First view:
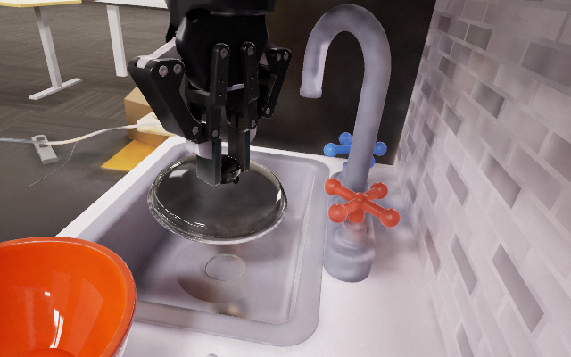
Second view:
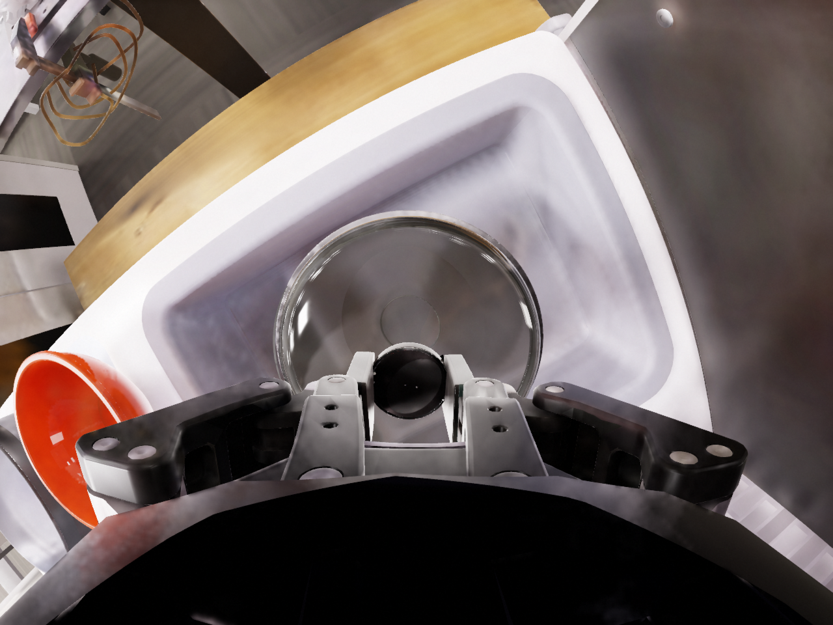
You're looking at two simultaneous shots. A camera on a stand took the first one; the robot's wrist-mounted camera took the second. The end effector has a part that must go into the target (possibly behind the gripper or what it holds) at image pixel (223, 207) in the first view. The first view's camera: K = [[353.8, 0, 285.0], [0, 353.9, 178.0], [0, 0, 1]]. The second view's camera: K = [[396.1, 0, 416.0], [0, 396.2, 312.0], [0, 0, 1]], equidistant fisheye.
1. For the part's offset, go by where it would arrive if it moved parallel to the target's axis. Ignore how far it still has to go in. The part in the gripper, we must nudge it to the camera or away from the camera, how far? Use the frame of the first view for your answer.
To the camera, 1.3 mm.
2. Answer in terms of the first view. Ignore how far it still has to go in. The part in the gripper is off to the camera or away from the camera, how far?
Away from the camera, 1.3 mm.
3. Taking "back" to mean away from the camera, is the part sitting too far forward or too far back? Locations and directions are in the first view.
too far back
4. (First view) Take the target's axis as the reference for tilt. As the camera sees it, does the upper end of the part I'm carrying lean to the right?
Yes
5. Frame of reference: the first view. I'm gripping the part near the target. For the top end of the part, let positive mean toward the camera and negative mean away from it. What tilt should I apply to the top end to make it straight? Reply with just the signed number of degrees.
-5
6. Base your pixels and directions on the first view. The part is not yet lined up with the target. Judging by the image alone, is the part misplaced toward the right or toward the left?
Toward the left
